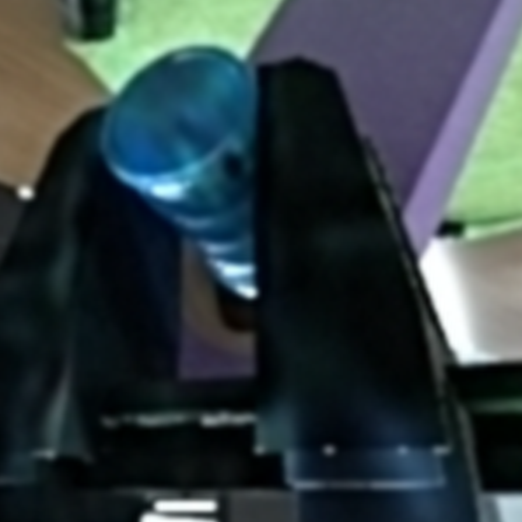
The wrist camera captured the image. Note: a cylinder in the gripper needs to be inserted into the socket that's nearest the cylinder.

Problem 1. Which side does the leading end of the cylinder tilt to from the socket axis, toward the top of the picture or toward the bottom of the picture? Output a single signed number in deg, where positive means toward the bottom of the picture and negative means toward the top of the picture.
4
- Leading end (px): (266, 229)
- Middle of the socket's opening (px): (253, 255)
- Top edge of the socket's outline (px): (249, 188)
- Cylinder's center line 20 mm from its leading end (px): (218, 166)
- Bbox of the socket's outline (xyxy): [187, 187, 325, 333]
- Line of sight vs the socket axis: 30°
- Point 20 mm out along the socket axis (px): (208, 209)
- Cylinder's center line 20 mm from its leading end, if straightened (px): (218, 174)
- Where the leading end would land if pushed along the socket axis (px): (287, 252)
